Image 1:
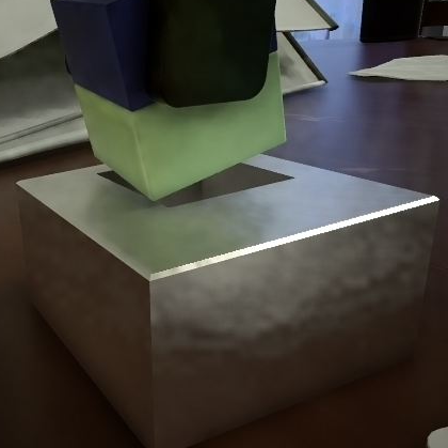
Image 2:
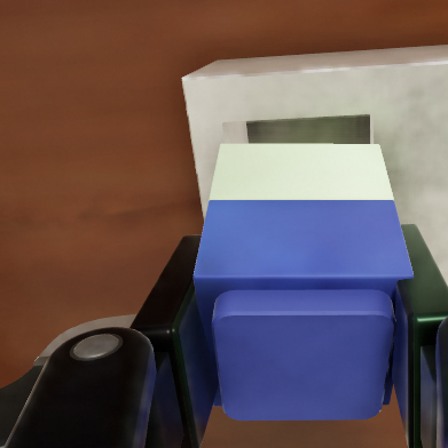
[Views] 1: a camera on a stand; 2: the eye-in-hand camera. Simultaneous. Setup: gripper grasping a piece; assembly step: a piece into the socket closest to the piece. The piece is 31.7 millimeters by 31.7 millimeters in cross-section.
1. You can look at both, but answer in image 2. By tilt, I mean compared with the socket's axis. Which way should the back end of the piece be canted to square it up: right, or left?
It should be canted left.
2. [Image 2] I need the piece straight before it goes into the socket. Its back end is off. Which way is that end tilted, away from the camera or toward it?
Away from the camera.
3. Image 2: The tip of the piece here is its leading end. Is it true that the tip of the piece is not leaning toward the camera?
No
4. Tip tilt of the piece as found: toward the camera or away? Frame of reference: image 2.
As found, the tip is tilted 12.9° toward the camera.
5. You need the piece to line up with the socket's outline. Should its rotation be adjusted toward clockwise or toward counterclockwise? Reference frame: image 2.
It should be adjusted toward counterclockwise.
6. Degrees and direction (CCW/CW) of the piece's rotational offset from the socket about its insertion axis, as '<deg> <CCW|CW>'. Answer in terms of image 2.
5.2 CW
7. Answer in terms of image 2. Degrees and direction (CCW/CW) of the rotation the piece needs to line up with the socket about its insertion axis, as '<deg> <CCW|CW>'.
5.2 CCW
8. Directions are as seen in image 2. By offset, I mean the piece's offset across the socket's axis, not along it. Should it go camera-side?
Yes.
